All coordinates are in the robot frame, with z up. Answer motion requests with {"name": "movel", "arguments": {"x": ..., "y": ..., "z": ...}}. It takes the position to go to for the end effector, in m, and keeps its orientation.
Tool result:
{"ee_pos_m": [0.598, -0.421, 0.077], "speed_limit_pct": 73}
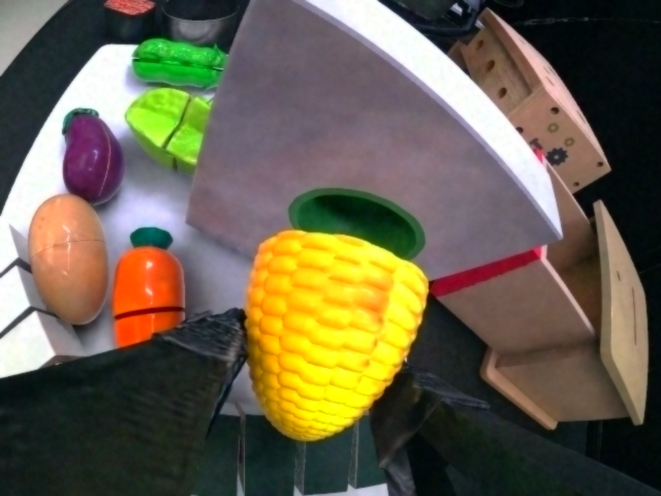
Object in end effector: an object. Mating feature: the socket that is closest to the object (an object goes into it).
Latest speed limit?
73%
